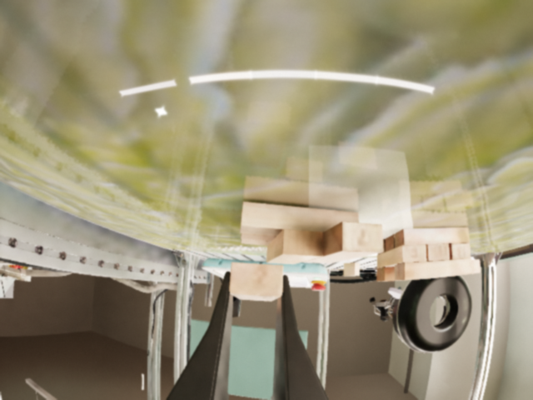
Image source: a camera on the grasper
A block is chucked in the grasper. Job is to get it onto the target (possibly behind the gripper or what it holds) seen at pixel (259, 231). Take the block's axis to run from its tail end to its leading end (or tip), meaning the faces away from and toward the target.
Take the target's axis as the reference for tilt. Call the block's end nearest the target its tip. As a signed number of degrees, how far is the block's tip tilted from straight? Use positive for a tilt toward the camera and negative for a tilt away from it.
-6.6°
